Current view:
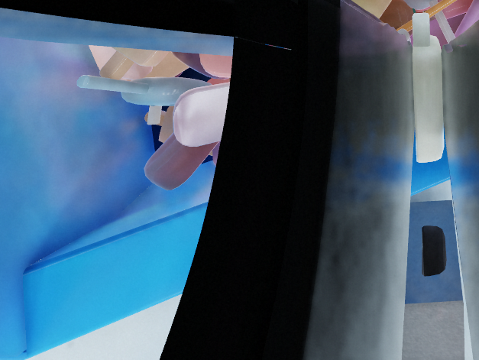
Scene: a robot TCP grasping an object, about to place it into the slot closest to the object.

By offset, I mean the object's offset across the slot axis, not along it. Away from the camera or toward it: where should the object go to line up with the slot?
Away from it
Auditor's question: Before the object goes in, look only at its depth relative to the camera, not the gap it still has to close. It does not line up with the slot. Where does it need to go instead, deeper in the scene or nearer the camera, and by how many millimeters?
Deeper in the scene, 9.7 mm
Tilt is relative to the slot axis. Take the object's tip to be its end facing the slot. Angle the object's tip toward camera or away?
toward
